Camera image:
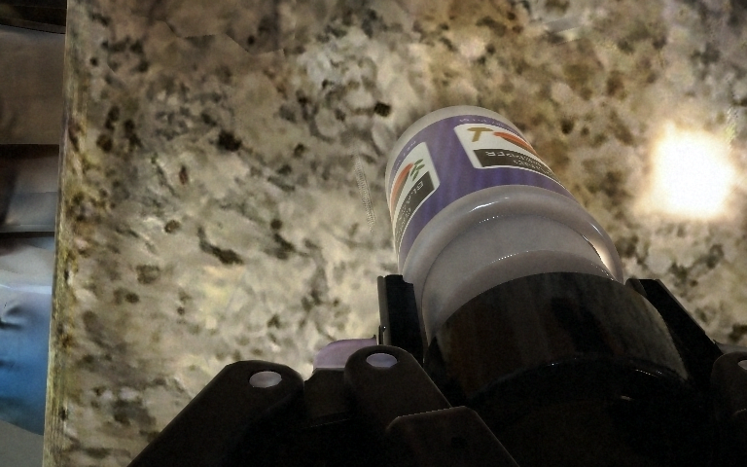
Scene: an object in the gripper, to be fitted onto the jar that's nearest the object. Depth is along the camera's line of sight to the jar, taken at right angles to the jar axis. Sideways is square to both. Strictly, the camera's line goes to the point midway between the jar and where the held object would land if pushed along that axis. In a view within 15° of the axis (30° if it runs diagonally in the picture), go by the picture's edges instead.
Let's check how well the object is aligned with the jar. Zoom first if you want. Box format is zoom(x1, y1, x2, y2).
zoom(297, 17, 747, 467)
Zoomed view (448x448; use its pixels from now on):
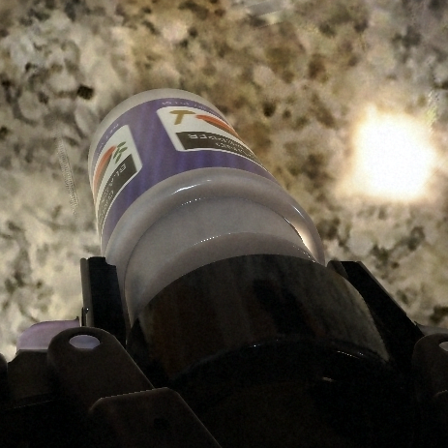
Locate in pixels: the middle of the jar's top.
(235, 327)
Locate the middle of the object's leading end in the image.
(247, 353)
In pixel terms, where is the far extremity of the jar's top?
(270, 405)
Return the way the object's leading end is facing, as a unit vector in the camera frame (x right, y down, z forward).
[-0.01, -0.54, 0.84]
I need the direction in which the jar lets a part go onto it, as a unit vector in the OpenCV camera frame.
[-0.03, -0.36, 0.93]
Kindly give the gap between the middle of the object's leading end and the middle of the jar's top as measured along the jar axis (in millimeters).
6.2 mm
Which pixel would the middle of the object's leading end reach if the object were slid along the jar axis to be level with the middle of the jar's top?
(240, 336)
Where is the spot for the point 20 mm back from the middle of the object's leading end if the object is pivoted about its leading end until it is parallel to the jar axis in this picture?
(277, 420)
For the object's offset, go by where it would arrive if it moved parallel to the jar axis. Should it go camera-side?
Yes.
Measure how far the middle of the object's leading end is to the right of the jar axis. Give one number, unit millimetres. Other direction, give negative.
0.0
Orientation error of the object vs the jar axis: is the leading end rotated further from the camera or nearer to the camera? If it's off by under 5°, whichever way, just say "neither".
nearer
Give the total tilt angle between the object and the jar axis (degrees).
11°
